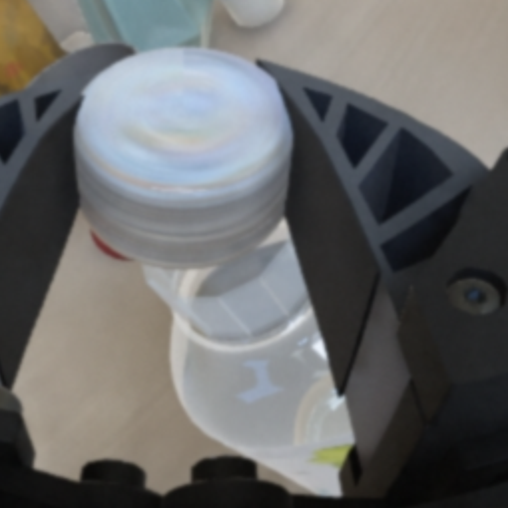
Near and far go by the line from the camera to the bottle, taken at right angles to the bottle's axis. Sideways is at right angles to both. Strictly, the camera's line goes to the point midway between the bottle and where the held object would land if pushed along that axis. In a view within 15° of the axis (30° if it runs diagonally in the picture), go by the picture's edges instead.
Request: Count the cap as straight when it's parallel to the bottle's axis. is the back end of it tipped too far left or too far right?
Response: right

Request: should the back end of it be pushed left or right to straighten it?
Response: left

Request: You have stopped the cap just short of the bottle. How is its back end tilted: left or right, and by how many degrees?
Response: Right, 21°

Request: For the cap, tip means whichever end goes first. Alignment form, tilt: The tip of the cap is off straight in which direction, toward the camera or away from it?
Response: The tip is off straight by 13° away from the camera.

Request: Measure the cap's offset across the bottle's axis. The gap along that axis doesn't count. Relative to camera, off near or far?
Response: Far

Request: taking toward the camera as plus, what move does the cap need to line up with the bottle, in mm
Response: +2.0 mm

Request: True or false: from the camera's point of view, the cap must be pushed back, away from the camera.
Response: False
